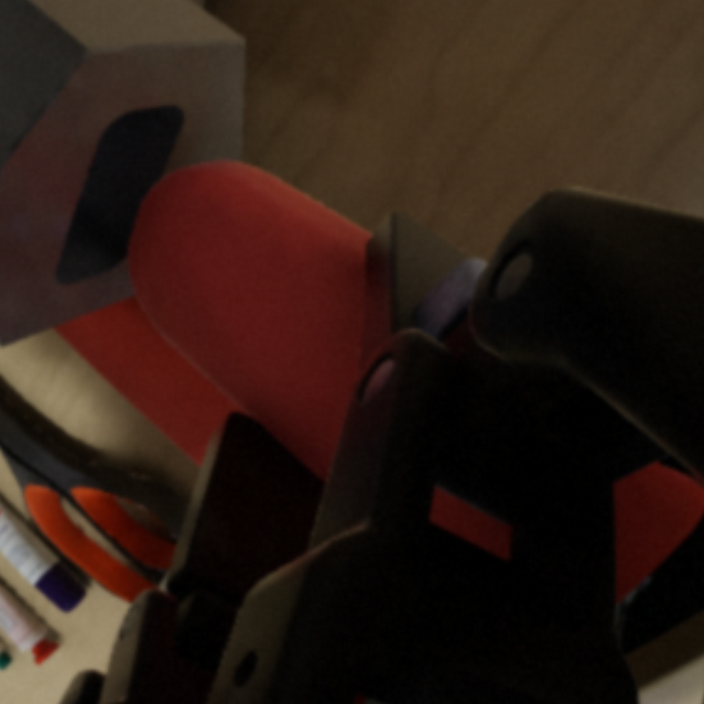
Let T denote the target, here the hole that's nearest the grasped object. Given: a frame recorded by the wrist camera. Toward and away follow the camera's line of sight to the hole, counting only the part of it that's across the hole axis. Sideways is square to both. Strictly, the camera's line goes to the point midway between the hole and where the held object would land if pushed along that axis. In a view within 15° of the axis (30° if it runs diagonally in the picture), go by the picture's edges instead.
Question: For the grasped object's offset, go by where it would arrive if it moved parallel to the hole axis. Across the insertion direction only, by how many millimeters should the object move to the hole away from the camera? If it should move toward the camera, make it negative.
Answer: -10.0 mm
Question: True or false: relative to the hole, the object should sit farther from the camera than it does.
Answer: False
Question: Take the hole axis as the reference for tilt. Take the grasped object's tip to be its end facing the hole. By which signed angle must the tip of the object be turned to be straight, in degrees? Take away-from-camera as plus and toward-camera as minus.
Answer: -2.8°
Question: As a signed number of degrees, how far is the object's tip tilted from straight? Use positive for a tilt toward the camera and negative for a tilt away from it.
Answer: -2.8°
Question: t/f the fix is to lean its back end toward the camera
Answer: false
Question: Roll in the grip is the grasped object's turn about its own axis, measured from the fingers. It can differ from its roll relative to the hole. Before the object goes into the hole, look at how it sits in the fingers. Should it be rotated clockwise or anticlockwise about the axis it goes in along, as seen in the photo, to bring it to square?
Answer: It should be rotated clockwise.
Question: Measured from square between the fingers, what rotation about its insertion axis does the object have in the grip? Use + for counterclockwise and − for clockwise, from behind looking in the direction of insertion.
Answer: 7.2°
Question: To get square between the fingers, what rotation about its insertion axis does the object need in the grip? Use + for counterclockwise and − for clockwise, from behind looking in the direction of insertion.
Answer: -7.2°
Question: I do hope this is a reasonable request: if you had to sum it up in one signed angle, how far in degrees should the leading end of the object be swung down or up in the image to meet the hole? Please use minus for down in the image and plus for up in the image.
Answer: +5.2°
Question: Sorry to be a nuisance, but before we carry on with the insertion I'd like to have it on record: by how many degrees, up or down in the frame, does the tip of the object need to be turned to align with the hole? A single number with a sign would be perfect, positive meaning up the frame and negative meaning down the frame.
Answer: +5.2°
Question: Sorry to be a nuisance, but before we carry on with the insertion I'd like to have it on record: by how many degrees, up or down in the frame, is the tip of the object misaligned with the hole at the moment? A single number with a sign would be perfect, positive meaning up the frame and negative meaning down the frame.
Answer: -5.2°
